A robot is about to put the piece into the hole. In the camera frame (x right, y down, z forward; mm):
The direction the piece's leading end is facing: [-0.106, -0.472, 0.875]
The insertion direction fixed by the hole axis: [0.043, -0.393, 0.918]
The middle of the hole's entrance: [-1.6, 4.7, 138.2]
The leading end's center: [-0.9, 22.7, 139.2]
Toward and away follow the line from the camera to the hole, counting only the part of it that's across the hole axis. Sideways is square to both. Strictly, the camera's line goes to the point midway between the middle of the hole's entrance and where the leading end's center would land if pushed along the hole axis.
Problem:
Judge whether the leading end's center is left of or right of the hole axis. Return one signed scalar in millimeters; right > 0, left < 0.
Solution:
2.6
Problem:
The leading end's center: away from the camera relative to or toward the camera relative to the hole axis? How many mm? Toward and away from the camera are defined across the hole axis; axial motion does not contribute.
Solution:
Away, 16.7 mm
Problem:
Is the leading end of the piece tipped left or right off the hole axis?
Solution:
Left
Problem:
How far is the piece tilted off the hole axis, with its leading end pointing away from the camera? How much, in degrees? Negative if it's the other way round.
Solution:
-4
